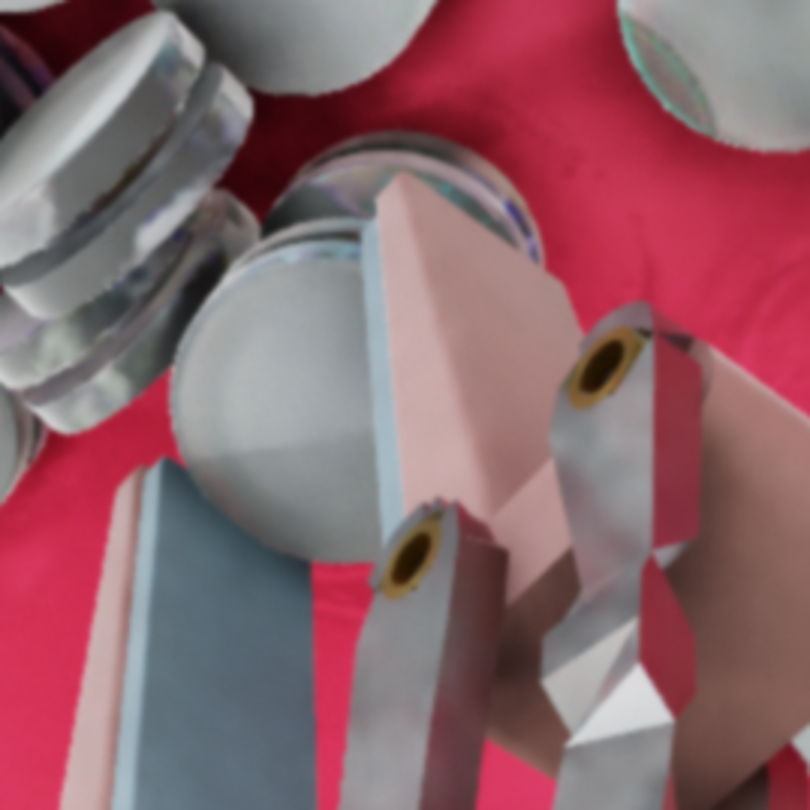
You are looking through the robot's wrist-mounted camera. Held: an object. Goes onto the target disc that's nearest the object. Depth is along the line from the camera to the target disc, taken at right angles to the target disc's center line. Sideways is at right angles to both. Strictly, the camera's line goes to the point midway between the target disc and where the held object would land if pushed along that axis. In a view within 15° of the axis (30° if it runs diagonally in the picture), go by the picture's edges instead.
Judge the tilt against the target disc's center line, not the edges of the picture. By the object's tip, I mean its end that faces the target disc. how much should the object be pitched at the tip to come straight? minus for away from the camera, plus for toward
+3.3°
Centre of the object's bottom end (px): (352, 368)
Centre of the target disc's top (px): (384, 305)
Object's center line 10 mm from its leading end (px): (336, 404)
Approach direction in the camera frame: [0.22, -0.39, 0.90]
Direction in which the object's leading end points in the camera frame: [0.18, -0.35, 0.92]
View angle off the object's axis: 23.0°
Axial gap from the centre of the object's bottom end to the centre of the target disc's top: 18 mm
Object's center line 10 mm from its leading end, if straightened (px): (333, 408)
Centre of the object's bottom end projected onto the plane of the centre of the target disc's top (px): (385, 303)
